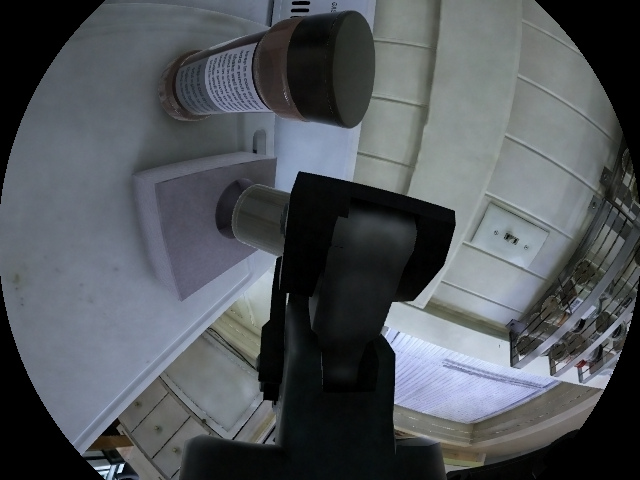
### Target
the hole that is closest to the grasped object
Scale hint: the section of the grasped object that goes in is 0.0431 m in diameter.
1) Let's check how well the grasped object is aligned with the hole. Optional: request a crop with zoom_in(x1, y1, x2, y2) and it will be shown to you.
zoom_in(210, 160, 320, 270)
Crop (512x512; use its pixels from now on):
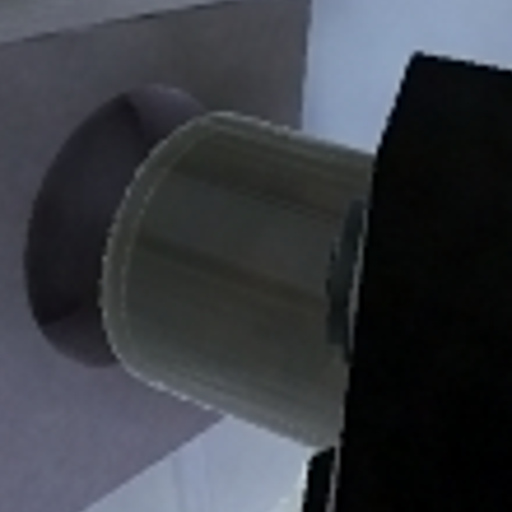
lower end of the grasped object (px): [173, 242]
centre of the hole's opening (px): [135, 229]
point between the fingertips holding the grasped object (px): [491, 322]
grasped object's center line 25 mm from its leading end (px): [313, 290]
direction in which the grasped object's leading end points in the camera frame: [-0.93, -0.33, 0.17]
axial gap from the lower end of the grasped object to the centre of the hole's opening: 4 mm
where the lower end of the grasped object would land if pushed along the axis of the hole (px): [156, 236]
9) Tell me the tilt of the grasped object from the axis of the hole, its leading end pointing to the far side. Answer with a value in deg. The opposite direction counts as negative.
-9
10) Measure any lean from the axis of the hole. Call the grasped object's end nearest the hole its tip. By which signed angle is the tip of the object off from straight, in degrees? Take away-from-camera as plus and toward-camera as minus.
-9°
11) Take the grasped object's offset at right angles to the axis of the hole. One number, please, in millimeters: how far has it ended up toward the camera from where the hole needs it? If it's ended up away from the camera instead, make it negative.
-5 mm
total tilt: 9°
